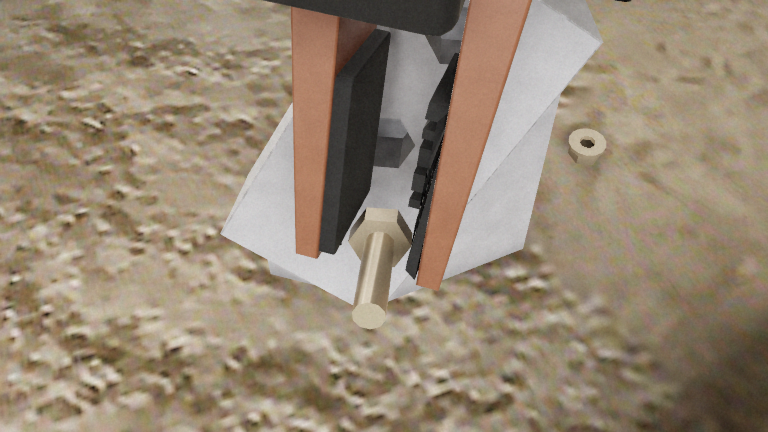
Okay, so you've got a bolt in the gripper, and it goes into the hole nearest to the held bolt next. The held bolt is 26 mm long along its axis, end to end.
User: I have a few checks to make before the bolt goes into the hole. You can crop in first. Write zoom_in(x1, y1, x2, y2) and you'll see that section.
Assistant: zoom_in(260, 120, 540, 400)
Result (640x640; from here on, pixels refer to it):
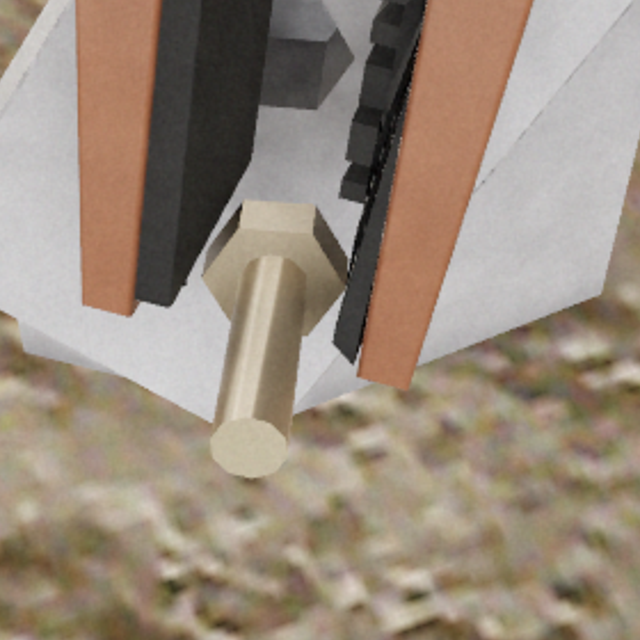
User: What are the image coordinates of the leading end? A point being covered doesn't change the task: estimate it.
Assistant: (277,254)
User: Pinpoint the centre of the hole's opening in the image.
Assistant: (282,52)
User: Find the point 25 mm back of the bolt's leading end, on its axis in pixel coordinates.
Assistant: (250,439)
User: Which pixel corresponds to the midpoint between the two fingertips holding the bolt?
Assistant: (285,250)
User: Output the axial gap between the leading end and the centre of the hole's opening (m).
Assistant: 0.0317 m
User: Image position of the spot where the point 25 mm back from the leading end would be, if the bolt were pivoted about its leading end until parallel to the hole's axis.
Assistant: (247,438)
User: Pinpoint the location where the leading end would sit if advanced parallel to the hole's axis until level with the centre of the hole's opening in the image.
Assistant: (306,81)
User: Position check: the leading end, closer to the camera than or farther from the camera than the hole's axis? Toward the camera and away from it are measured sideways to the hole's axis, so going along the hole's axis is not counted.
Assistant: Farther
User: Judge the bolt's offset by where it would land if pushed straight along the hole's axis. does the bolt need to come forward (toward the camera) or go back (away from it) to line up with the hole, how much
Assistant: forward, 2.8 mm
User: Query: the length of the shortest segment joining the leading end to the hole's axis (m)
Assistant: 0.0041 m
